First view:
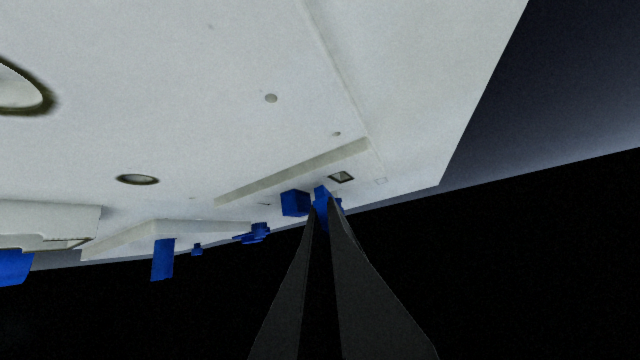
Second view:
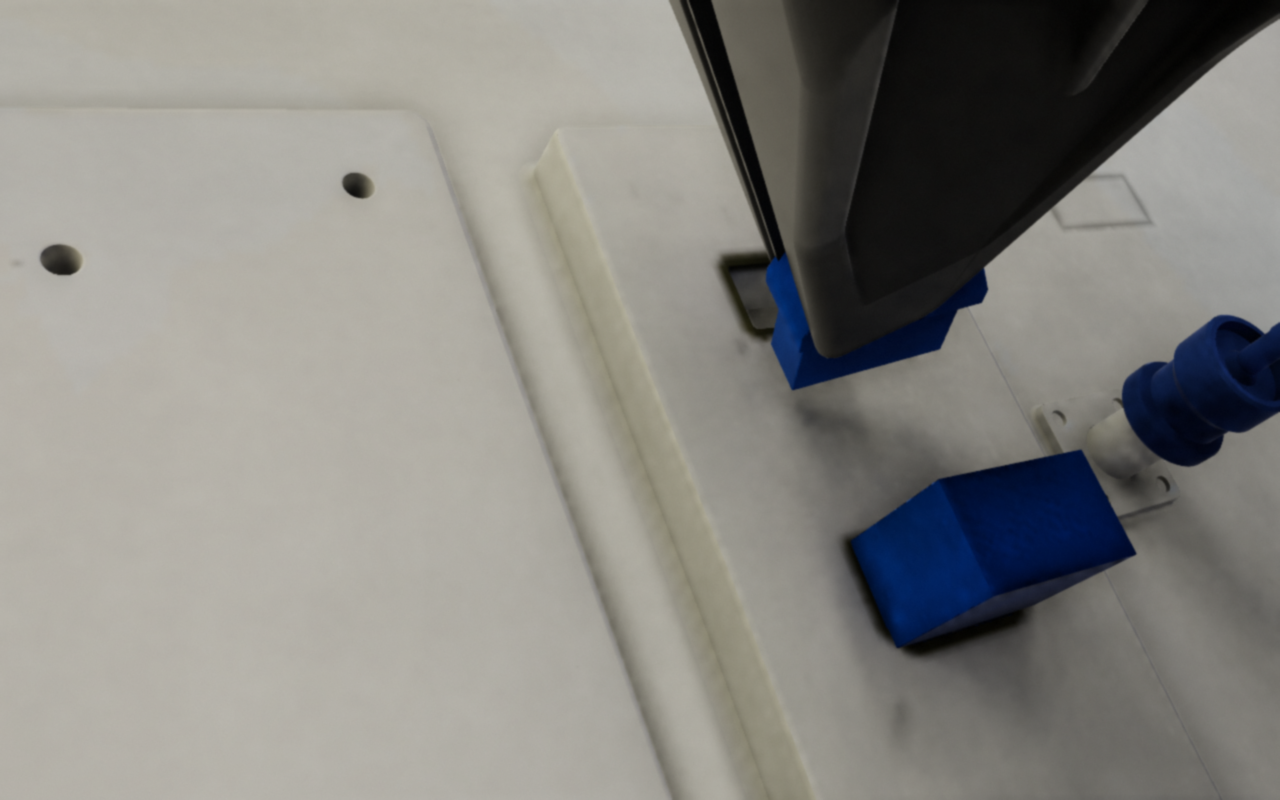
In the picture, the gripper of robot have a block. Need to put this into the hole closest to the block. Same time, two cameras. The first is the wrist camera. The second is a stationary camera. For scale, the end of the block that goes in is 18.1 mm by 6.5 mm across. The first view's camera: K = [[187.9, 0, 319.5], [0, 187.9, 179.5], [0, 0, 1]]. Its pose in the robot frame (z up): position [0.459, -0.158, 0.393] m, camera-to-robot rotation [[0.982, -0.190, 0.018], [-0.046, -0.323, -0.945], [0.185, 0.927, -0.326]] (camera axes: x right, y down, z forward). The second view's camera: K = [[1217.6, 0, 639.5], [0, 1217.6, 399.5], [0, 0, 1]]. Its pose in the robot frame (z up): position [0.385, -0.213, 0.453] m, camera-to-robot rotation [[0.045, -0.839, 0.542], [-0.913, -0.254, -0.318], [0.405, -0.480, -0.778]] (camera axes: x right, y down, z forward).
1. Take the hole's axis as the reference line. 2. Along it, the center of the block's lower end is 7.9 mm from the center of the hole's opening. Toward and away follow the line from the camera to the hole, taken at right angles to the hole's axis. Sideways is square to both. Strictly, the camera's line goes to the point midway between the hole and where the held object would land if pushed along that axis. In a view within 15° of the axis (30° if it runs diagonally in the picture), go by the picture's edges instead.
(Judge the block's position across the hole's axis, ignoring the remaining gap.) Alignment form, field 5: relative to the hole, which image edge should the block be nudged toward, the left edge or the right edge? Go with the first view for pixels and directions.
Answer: Right edge
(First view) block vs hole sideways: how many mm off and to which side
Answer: 12.9 mm, left
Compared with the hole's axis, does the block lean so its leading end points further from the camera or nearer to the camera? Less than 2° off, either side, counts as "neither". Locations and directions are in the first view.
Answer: Further
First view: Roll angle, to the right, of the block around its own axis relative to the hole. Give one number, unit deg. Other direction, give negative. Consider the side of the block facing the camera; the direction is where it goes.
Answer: 3
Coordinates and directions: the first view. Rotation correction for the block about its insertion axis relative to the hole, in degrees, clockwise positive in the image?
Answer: -3
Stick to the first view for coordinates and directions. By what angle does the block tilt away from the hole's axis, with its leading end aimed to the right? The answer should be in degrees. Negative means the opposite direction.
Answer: -1
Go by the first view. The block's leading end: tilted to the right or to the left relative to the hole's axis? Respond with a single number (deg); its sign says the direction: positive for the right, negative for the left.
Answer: -1
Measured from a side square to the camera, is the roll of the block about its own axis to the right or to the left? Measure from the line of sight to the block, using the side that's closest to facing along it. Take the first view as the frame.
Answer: Left
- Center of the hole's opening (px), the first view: [341, 177]
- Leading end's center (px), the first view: [324, 193]
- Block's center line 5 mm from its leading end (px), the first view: [326, 199]
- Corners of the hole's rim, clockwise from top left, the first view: [329, 176], [342, 171], [352, 179], [341, 182]
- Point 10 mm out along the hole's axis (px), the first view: [345, 192]
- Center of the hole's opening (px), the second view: [808, 290]
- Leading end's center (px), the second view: [856, 346]
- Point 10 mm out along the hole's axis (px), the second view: [854, 241]
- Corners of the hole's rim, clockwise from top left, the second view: [727, 266], [858, 255], [886, 313], [755, 328]
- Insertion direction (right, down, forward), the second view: [-0.40, 0.48, 0.78]
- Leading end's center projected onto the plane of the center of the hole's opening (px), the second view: [818, 382]
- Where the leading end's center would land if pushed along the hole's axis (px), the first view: [322, 181]
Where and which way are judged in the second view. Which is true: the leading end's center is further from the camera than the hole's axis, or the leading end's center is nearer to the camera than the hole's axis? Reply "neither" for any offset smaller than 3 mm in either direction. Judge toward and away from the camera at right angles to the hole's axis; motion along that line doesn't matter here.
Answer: Nearer
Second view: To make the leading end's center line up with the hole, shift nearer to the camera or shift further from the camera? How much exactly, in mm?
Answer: 9.9 mm further
